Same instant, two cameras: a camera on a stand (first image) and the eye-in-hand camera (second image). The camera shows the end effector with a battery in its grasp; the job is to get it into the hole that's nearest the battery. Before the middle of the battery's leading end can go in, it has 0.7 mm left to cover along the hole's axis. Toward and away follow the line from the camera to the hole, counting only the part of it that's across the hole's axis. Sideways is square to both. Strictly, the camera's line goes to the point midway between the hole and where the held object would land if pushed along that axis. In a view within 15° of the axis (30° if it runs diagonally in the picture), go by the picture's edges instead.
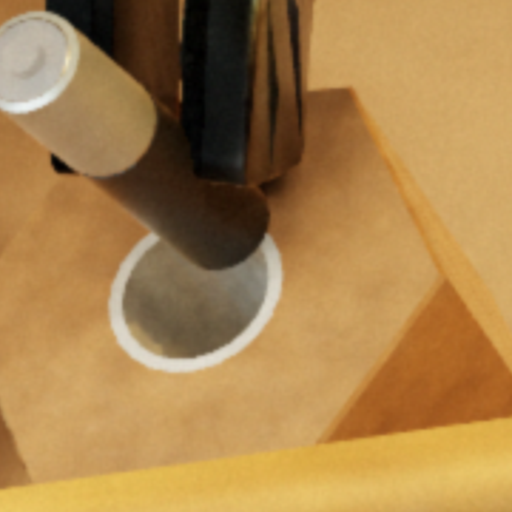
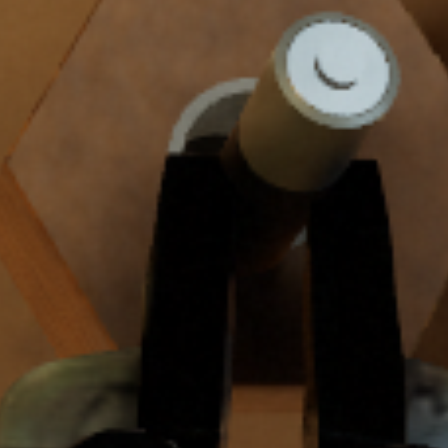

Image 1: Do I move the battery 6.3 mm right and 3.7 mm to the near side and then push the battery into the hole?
No. That move goes the wrong way. Swing the battery's rear end 7.1° right and 5.7° to the far side, pivoting on its leading end. Move the battery 6.3 mm left and 3.7 mm to the near side. Then push it straight in.
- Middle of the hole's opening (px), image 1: [195, 290]
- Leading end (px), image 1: [224, 225]
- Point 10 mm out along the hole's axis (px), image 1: [155, 240]
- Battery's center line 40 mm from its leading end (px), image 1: [39, 69]
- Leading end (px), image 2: [239, 228]
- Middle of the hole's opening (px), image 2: [258, 163]
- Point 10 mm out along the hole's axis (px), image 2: [276, 144]
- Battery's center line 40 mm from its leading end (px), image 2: [331, 81]
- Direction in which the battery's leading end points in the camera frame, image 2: [-0.10, 0.39, 0.92]
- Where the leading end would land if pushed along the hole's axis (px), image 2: [238, 229]
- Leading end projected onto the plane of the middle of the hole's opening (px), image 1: [227, 228]
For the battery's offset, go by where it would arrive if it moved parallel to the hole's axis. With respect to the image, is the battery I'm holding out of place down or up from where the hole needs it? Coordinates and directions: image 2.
down
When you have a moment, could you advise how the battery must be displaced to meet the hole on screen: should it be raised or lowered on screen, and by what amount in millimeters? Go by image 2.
Raised, 7.0 mm
